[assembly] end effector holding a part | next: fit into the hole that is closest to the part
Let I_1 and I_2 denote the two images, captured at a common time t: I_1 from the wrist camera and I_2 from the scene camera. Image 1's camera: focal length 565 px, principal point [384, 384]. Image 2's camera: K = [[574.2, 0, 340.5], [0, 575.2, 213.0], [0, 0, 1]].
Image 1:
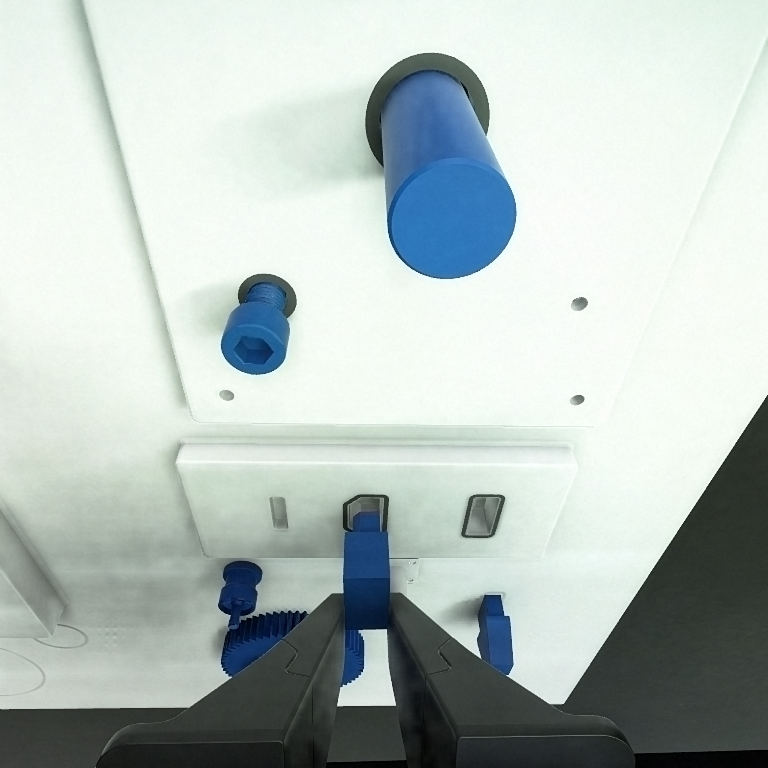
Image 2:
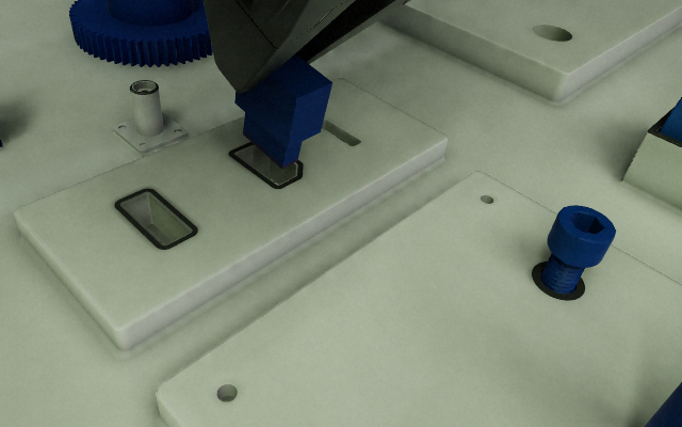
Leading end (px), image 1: [366, 531]
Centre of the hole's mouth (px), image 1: [366, 517]
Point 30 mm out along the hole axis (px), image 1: [365, 608]
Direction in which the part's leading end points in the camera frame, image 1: [-0.03, -0.52, 0.85]
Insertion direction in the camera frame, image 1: [-0.02, -0.66, 0.75]
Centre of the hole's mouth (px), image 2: [268, 161]
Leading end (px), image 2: [272, 146]
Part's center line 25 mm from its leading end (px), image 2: [285, 71]
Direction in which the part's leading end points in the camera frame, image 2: [-0.21, 0.65, 0.73]
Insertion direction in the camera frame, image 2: [-0.09, 0.75, 0.65]
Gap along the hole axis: 6.4 mm
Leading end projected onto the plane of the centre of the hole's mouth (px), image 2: [272, 164]
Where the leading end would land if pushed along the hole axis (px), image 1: [366, 513]
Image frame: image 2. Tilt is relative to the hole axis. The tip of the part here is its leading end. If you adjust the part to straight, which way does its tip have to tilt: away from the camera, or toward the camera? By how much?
Toward the camera, 8 degrees
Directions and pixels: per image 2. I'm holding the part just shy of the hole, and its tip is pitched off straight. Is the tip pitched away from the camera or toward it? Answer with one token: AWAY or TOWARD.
AWAY
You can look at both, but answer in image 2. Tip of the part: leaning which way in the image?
Left
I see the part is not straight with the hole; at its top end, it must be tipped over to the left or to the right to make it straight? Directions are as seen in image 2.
It must be tipped to the left.
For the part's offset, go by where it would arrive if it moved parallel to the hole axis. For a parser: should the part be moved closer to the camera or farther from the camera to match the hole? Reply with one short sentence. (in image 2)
It should be moved farther from the camera.
